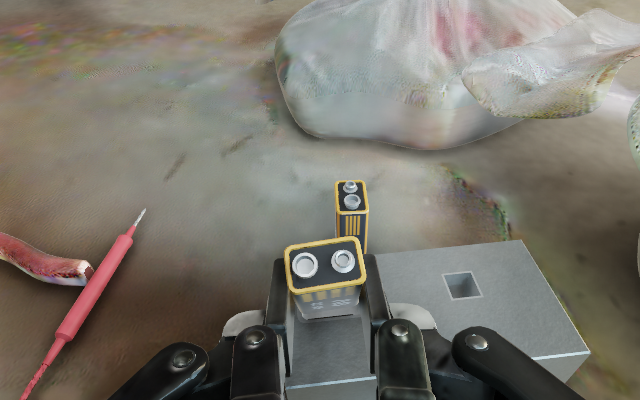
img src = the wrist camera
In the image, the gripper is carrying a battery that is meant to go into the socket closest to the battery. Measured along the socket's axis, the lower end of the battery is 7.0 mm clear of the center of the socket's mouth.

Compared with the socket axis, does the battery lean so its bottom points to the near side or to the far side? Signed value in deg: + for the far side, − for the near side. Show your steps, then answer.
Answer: Bottom at [326, 290]
30 mm back along its center line: [325, 274]
If it were straight, that would be at [324, 245]
The difference has a component of 25.3 px to the near side
At about 2.12 px/mm, that's 25.3 / 2.12 = 11.9 mm
Its tail end leans asin(11.9 / 30) = 23° that way, so its bottom points to the far side
=> +23

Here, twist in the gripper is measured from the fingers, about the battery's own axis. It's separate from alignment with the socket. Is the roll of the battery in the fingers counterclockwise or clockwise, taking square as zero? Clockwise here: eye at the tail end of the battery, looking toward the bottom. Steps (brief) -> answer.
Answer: Across its bottom, its midline runs from [297, 295] to [356, 285]
Square in the fingers, that would run from [296, 292] to [357, 289]
So it's rolled about 7° counterclockwise
=> Counterclockwise

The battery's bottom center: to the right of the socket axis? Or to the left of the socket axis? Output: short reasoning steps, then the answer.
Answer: Bottom at [326, 290], socket at [331, 299]
Gap along the axis ≈ 7.0 mm
Pushed straight in, it lands at [327, 299]
Its miss has a component of 4.0 px left
Scale that way ≈ 2.26 px/mm
Offset = 4.0 / 2.26 = 1.8 mm
=> Left
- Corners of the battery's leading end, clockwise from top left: [294, 276], [353, 266], [360, 305], [299, 315]
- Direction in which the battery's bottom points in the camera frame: [0.04, 0.40, 0.92]
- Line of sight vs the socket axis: 33°
